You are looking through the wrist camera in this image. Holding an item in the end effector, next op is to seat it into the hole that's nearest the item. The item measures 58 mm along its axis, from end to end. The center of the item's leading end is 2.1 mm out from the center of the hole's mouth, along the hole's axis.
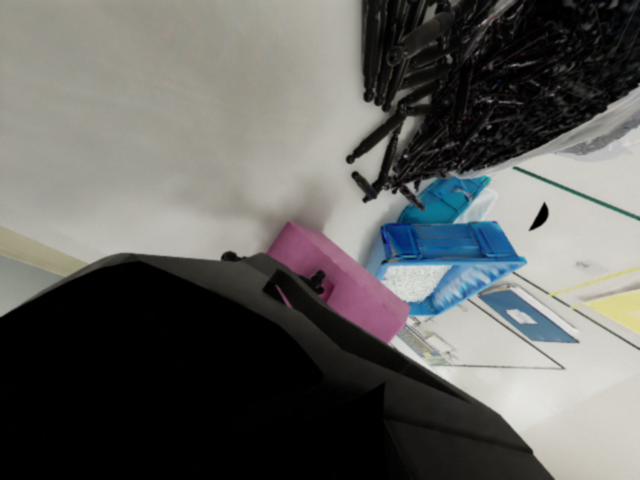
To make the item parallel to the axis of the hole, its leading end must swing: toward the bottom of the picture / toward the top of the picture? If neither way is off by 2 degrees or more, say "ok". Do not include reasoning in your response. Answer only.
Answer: Up

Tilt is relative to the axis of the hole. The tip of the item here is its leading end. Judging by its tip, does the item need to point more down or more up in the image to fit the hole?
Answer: up

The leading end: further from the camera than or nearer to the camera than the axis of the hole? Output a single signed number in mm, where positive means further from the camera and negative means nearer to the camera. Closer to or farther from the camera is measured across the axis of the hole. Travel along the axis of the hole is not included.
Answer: -2.3

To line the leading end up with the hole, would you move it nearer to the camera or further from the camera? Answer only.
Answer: Further

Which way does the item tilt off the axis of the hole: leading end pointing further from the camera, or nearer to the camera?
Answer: Nearer

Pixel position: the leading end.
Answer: (320, 290)

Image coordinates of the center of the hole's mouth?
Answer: (320, 297)

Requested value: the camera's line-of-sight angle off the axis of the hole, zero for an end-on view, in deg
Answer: 27 degrees

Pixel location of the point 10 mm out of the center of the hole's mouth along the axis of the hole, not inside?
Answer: (312, 299)

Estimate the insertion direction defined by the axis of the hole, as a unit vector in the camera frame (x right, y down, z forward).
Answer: [0.44, 0.12, 0.89]

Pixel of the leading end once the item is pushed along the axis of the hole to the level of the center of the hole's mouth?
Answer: (322, 290)
